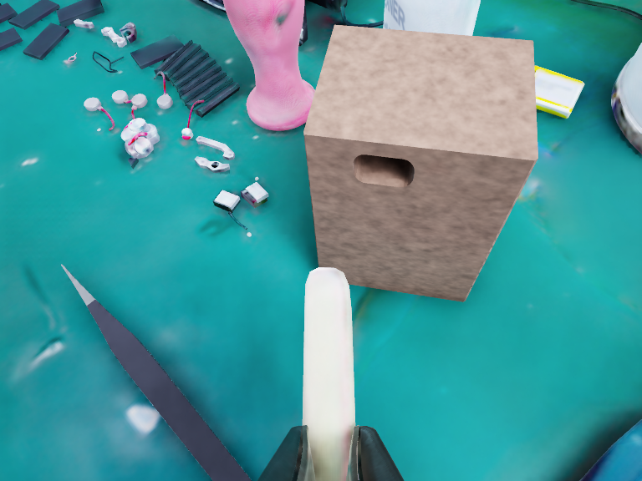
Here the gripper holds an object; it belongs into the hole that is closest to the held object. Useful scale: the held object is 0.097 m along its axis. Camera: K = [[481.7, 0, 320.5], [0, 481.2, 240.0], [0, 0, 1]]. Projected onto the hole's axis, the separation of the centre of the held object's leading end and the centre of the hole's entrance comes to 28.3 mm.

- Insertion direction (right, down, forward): [0.19, -0.85, 0.50]
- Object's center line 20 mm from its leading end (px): (326,359)
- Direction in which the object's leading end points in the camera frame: [0.00, -0.94, 0.34]
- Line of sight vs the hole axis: 51°
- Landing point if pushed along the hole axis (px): (347,172)

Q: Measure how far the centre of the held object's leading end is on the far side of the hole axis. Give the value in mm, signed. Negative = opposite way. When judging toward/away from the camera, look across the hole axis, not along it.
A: 3

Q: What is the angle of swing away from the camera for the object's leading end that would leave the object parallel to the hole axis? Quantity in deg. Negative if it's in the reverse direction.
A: 10
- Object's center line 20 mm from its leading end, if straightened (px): (308,354)

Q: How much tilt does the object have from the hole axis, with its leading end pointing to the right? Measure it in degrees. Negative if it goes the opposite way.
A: -11

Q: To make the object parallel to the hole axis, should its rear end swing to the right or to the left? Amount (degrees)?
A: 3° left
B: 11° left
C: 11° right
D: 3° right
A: B
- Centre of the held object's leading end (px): (326,269)
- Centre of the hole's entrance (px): (383,171)
